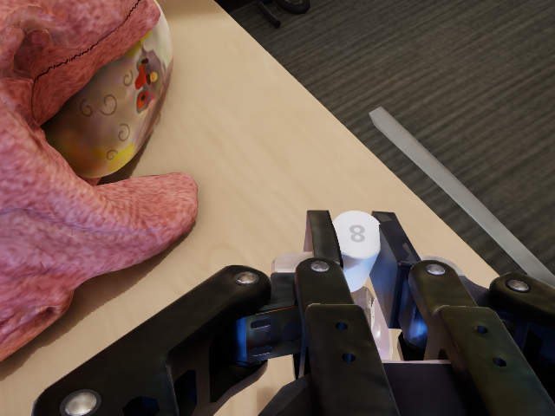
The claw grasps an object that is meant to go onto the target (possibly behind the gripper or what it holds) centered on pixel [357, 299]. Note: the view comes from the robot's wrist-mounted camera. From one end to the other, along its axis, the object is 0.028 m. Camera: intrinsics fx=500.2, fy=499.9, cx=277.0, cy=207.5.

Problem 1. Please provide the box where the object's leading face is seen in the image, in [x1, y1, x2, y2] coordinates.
[318, 246, 368, 293]
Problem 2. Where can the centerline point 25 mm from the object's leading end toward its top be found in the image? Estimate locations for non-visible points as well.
(355, 237)
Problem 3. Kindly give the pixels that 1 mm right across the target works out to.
2.5
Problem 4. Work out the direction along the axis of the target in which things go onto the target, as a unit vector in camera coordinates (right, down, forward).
[0.16, 0.57, 0.81]
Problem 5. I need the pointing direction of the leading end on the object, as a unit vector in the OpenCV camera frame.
[-0.04, 0.51, 0.86]
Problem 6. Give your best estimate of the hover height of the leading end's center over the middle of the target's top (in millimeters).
31.9 mm
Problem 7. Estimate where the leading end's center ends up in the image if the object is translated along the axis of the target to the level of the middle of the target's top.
(348, 306)
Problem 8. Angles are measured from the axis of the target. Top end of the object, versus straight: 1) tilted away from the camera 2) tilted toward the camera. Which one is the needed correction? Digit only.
1
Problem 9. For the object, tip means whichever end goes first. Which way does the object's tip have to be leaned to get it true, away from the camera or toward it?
Toward
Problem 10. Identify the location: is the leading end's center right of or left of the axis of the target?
left
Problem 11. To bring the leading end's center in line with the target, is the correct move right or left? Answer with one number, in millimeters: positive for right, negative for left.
4.1
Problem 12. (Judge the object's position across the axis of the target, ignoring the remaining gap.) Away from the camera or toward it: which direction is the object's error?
Toward the camera.
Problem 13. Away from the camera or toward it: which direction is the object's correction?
Away from the camera.
